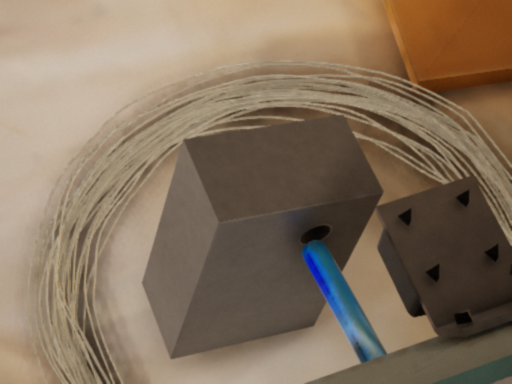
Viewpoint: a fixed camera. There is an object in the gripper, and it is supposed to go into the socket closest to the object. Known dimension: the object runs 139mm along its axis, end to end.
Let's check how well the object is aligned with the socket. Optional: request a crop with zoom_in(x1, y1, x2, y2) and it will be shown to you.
zoom_in(260, 190, 390, 320)
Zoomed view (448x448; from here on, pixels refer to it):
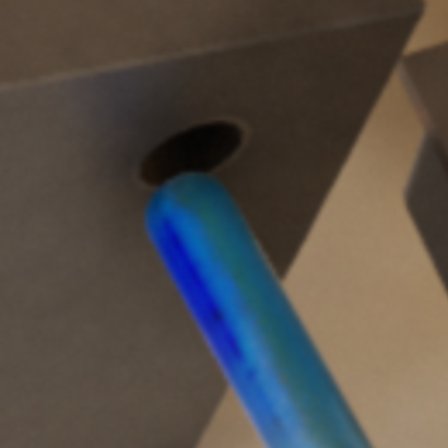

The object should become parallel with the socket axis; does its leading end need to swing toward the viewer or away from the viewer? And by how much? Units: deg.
8 degrees toward

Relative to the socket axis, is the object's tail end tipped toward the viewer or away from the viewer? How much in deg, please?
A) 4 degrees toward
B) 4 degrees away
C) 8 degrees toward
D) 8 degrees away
C

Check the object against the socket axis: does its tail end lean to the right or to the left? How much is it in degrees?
3 degrees right
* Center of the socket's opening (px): (191, 154)
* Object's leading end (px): (177, 192)
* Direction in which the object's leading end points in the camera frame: [-0.37, -0.69, 0.62]
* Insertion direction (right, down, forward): [-0.36, -0.79, 0.50]
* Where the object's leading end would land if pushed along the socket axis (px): (164, 164)
